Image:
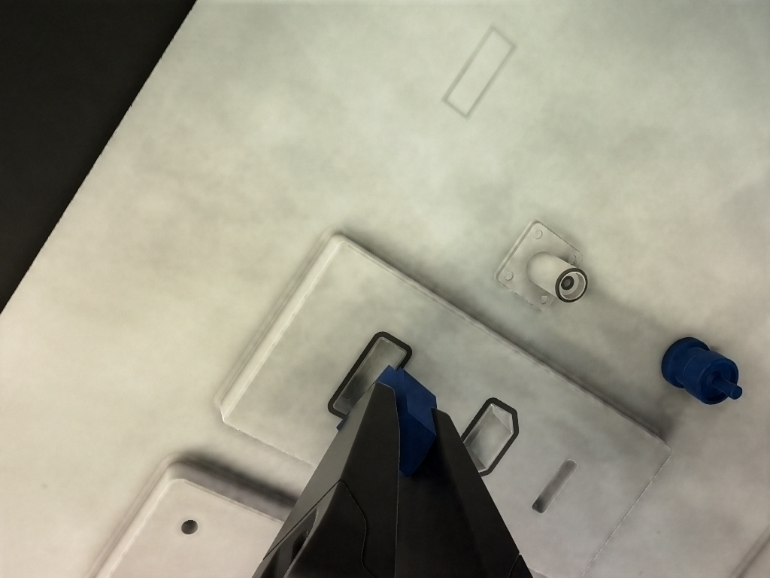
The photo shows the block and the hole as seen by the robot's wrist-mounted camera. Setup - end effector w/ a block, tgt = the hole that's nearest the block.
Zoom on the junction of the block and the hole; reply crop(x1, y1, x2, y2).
crop(250, 310, 470, 530)
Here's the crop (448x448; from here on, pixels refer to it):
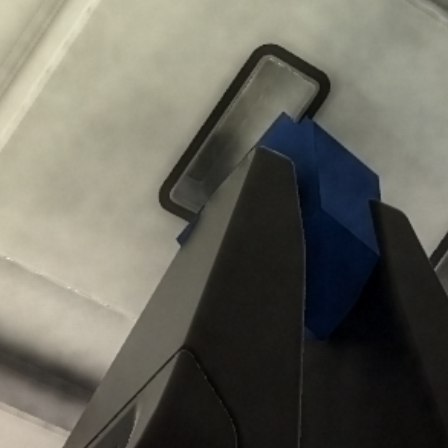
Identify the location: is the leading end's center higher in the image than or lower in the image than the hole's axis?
Lower
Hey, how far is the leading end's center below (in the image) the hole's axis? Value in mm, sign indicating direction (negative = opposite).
+1.5
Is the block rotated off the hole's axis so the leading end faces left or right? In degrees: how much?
Right, 1 degree
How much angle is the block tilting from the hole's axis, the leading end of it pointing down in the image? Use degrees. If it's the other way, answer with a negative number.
+9
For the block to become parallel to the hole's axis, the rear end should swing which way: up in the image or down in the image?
Down
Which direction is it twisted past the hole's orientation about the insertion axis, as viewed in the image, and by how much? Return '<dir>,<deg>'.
clockwise,9
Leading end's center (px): (251, 193)
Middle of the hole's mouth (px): (245, 141)
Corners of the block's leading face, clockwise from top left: (283, 110), (326, 147), (220, 274), (175, 239)
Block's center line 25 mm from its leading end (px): (320, 272)
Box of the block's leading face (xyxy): [175, 110, 326, 274]
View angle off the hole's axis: 29 degrees
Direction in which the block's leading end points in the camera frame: [-0.27, -0.15, 0.95]
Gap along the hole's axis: 9.9 mm
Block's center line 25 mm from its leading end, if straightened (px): (324, 309)
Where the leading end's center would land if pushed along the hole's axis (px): (227, 155)
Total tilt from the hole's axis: 9 degrees
